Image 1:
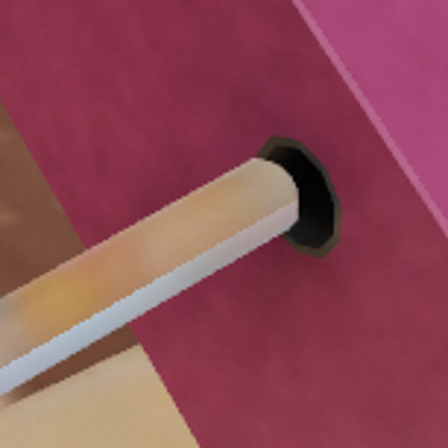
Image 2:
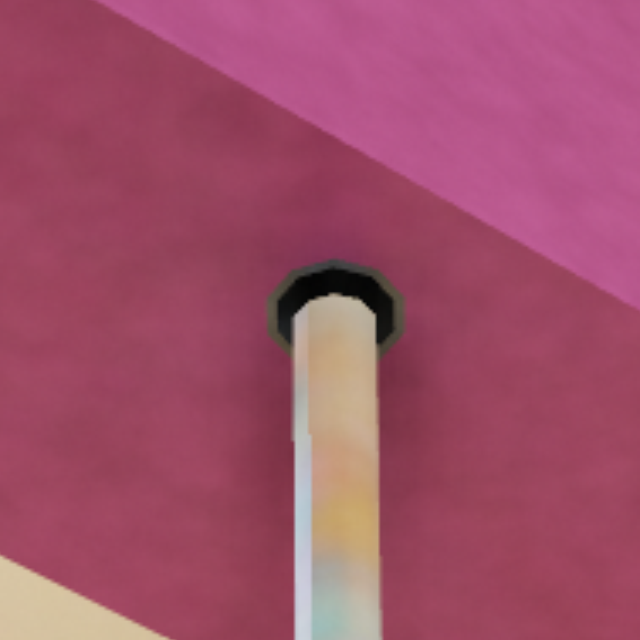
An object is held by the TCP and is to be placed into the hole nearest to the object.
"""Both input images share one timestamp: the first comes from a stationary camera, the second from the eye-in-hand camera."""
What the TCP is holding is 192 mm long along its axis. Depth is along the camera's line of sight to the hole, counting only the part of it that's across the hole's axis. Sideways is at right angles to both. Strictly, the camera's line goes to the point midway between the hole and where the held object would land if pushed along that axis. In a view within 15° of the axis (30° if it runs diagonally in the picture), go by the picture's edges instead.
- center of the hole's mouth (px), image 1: (297, 196)
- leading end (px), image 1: (286, 185)
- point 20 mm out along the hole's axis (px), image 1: (109, 282)
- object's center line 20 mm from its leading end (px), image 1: (97, 292)
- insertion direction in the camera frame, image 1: [0.79, -0.27, 0.54]
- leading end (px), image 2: (334, 310)
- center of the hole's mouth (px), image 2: (335, 316)
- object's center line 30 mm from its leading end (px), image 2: (337, 606)
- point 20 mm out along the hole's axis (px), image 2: (335, 488)
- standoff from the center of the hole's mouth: 1.3 mm
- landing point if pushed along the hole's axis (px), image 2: (334, 299)
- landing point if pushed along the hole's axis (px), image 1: (297, 180)

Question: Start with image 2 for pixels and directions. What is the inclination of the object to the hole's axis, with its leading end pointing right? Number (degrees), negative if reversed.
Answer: 0

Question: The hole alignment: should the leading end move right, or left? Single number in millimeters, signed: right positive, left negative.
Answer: 0.1

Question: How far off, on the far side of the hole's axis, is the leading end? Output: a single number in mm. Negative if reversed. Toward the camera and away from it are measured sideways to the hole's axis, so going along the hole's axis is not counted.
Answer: -1.6

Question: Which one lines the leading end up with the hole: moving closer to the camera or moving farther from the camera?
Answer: farther

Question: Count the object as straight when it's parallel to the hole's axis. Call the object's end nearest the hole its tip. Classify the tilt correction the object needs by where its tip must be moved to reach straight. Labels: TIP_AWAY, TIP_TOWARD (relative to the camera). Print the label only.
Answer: TIP_AWAY

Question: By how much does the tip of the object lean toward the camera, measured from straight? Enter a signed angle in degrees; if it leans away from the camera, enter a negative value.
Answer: 6°

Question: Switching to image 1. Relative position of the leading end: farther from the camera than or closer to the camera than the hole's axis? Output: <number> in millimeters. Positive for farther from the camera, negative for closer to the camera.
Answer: -1.0

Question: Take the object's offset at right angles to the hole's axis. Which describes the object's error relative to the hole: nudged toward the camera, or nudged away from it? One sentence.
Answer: It's nudged toward the camera.
